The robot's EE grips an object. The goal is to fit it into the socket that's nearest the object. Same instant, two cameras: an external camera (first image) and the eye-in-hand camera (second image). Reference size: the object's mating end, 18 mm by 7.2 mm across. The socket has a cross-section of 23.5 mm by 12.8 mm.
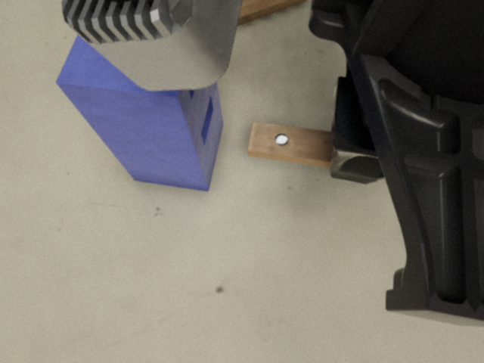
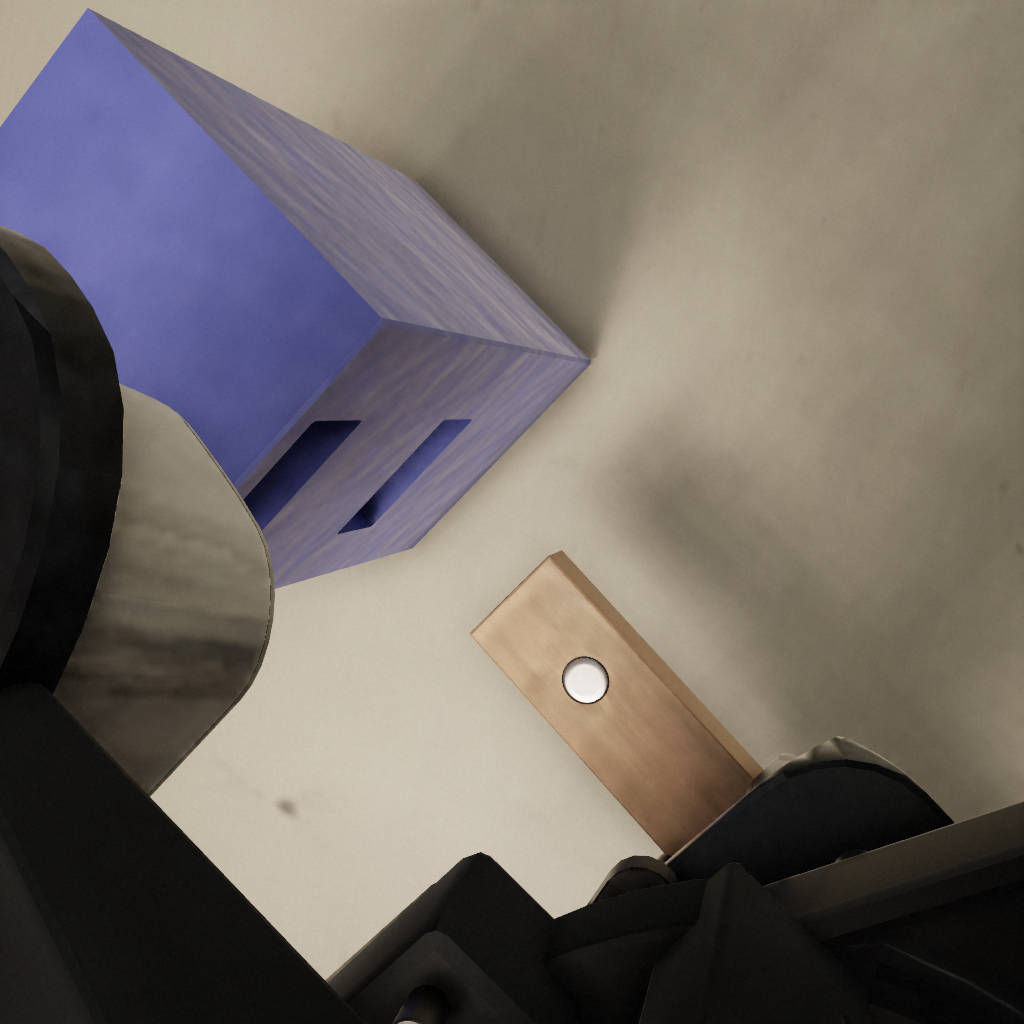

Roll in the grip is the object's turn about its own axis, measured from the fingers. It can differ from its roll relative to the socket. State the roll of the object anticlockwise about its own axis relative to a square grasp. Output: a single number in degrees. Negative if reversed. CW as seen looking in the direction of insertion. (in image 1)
+1
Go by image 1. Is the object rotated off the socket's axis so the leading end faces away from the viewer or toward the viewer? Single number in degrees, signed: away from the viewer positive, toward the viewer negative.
0
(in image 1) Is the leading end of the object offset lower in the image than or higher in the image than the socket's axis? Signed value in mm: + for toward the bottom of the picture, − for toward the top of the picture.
+6.1
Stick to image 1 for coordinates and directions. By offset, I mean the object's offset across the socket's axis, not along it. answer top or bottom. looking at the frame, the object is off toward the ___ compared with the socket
bottom
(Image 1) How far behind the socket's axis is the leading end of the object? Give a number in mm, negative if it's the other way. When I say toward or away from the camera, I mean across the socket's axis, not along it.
+5.9
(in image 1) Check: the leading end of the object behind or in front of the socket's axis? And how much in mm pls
Behind, 5.9 mm
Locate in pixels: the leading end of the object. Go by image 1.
(249, 138)
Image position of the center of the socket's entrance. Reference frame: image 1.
(207, 121)
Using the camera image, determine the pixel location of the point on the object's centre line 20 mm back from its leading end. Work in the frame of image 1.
(287, 143)
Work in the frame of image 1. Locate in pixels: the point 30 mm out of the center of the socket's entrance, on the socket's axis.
(264, 128)
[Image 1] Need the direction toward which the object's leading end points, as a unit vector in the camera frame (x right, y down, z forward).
[-0.98, -0.15, 0.10]
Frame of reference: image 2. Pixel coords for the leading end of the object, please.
(515, 591)
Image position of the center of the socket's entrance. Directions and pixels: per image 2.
(405, 475)
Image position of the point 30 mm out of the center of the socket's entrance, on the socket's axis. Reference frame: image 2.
(544, 625)
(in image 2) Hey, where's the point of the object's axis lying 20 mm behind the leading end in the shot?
(605, 690)
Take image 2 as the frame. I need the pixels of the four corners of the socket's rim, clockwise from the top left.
(444, 419), (473, 419), (371, 526), (336, 534)
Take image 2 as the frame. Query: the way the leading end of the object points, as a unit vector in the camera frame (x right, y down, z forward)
[-0.67, -0.73, 0.15]
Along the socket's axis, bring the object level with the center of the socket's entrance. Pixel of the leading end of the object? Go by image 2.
(415, 483)
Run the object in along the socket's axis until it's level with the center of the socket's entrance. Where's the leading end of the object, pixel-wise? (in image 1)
(208, 132)
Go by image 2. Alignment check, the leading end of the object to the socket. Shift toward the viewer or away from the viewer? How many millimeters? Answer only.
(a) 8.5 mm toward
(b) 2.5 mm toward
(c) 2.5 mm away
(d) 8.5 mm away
a
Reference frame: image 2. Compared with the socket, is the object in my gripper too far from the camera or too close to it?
It's too far from the camera.
